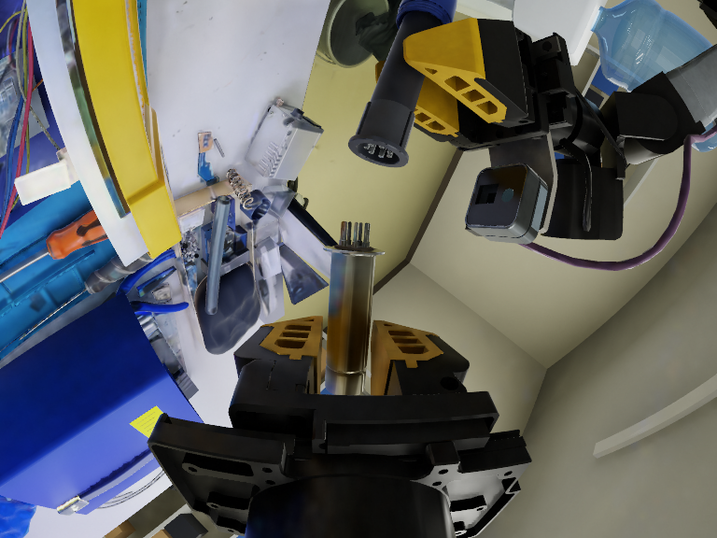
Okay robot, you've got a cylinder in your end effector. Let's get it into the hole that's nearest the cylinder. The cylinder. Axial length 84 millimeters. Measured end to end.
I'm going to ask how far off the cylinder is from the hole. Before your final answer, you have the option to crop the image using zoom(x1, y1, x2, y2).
zoom(180, 110, 470, 400)
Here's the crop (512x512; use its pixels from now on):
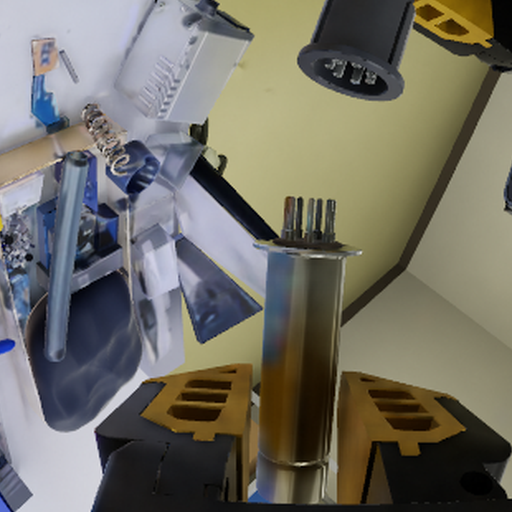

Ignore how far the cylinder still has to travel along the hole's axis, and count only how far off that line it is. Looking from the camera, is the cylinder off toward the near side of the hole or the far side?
Far side

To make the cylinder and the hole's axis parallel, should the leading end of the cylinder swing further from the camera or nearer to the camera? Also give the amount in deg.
further, 8°

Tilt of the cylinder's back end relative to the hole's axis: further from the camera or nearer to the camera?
further

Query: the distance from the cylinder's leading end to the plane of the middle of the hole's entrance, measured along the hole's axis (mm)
34 mm

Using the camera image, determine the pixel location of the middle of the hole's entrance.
(349, 77)

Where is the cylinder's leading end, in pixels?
(311, 197)

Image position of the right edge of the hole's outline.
(386, 90)

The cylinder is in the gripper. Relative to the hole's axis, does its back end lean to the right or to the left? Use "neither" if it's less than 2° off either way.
right

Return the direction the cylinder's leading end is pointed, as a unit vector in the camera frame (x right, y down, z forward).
[0.07, -0.99, -0.14]

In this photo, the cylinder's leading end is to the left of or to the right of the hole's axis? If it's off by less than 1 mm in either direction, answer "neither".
neither

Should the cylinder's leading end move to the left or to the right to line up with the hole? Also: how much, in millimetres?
left, 1 mm

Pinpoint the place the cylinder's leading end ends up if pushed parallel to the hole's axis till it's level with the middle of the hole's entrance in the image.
(350, 80)

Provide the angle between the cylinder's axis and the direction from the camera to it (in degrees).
90°

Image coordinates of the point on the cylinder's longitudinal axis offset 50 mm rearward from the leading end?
(298, 380)
